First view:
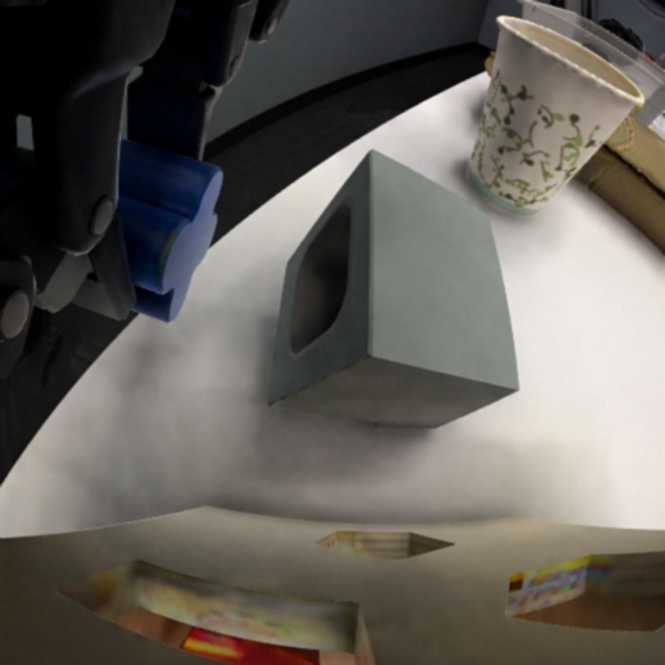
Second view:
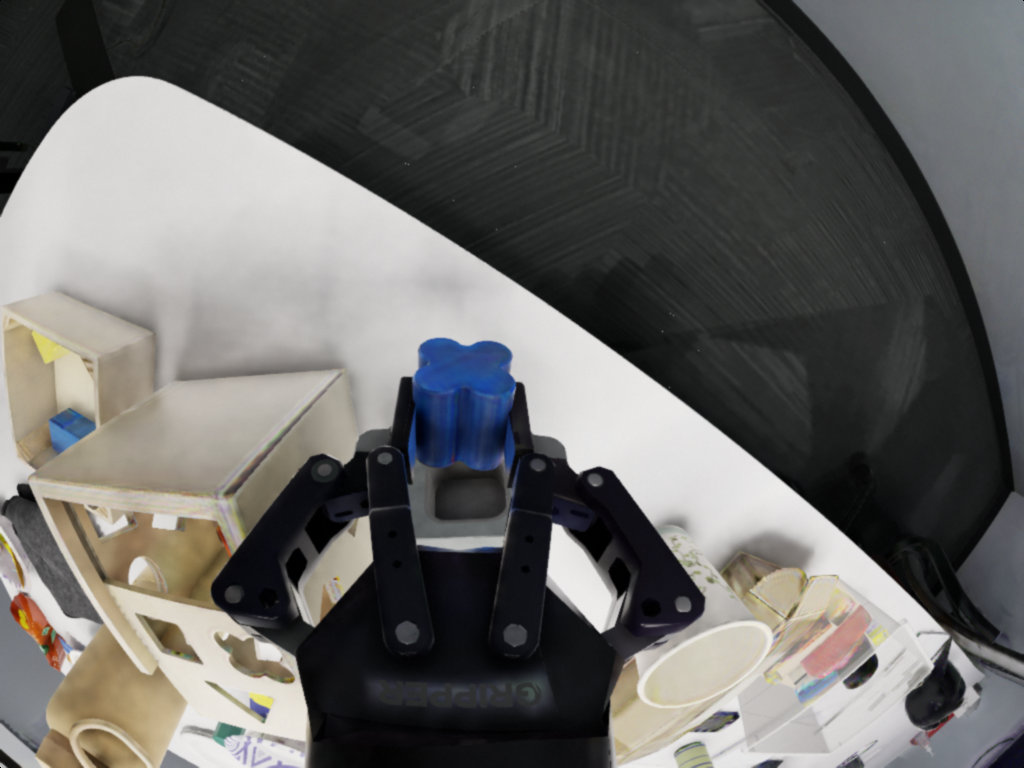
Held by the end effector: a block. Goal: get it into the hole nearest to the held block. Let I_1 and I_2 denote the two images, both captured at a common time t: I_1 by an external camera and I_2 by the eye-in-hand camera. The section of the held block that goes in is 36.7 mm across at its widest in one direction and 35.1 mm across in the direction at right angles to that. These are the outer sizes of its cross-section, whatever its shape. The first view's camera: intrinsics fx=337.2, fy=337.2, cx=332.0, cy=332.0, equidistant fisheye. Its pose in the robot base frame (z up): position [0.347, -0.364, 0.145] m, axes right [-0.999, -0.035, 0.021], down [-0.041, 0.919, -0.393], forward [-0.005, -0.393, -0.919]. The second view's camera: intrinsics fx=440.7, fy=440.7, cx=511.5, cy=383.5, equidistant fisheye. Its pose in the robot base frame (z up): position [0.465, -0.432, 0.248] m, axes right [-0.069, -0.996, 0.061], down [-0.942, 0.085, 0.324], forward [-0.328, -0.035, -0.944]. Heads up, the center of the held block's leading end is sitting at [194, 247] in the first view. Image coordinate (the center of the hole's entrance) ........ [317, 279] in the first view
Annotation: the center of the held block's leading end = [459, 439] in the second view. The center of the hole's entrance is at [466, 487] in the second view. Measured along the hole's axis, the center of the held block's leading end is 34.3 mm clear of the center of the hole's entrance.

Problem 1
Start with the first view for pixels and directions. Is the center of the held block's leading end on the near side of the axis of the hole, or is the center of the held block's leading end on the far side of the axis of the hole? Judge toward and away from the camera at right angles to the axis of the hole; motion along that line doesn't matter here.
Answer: Far side
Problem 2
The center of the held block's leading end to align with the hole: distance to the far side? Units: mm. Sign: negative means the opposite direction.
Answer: -1.8
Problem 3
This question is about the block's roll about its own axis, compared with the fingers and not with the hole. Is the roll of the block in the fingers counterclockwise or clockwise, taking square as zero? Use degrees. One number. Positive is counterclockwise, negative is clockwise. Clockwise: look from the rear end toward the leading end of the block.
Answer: -1
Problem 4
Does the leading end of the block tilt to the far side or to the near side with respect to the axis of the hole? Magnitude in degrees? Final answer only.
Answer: 9° to the near side
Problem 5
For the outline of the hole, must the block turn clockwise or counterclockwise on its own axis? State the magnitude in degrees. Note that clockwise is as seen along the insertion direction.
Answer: 1° counterclockwise
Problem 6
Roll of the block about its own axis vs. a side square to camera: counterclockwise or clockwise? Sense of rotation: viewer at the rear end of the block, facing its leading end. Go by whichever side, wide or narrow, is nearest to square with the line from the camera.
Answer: Counterclockwise
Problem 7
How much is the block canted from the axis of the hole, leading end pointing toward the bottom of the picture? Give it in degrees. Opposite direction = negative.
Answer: +3
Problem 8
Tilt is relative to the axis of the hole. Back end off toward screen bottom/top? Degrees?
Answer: Toward screen top, 3°
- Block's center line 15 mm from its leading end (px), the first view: [144, 231]
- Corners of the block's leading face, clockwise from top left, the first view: [227, 154], [216, 234], [171, 333], [157, 271]
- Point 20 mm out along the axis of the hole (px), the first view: [247, 258]
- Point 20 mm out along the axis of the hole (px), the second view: [462, 463]
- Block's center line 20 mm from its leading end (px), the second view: [461, 404]
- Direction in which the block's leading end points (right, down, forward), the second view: [-0.12, 0.78, 0.61]
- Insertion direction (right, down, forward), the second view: [0.01, 0.71, 0.70]
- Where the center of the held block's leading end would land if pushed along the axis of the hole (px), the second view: [466, 483]
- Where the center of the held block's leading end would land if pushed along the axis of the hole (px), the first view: [314, 282]
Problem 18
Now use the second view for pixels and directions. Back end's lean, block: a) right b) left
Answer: a
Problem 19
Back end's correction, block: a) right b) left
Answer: b
